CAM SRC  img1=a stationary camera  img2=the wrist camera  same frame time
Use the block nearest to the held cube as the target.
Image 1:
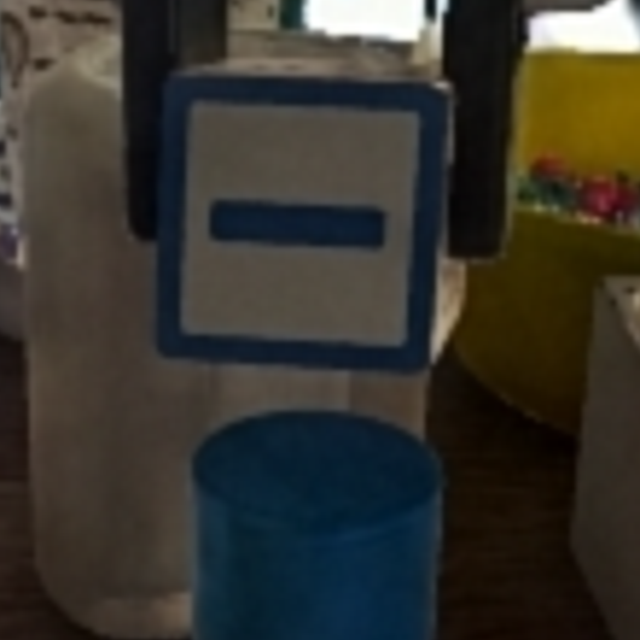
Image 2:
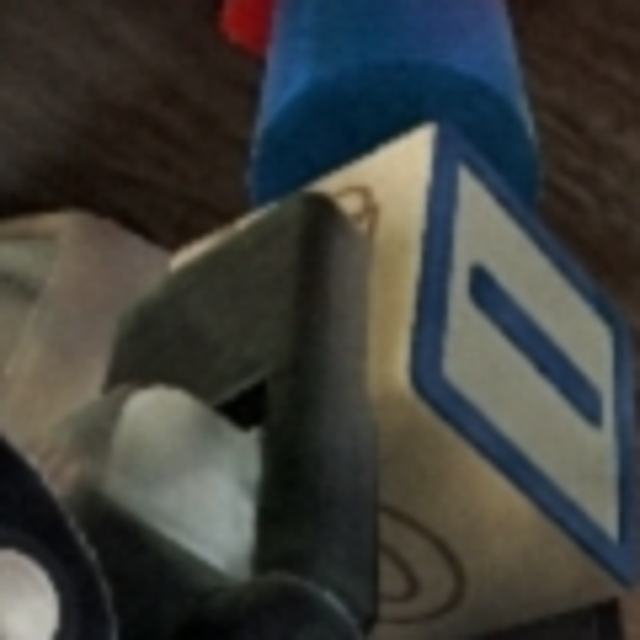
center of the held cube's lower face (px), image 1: (317, 336)
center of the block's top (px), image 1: (317, 461)
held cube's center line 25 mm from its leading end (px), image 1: (324, 111)
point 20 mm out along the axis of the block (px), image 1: (324, 298)
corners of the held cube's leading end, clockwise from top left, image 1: (153, 359), (224, 301), (463, 316), (430, 377)
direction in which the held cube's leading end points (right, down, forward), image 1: [-0.06, 0.97, 0.22]
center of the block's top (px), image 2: (395, 192)
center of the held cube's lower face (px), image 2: (399, 289)
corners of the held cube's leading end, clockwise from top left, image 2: (168, 250), (447, 105), (629, 324), (361, 431)
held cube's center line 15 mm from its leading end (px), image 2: (381, 417)
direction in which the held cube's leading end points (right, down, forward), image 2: [0.17, -0.60, 0.78]
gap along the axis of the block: 15.4 mm
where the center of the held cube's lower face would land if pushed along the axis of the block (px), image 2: (397, 197)
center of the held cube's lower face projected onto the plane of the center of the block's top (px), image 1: (313, 460)
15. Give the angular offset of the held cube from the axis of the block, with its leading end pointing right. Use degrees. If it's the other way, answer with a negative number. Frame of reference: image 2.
6
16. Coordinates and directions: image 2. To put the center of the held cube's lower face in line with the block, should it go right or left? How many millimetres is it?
left, 0.2 mm
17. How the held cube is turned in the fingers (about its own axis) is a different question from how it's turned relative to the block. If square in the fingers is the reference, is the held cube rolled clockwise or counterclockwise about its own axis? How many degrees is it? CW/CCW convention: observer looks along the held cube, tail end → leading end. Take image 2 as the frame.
0°
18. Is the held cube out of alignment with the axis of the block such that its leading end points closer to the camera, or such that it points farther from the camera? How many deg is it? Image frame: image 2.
closer, 8°
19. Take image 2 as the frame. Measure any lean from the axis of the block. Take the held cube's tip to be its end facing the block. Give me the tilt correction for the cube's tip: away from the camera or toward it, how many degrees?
Away from the camera, 8°
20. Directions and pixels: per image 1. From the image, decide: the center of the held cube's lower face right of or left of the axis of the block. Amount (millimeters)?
left, 0.6 mm
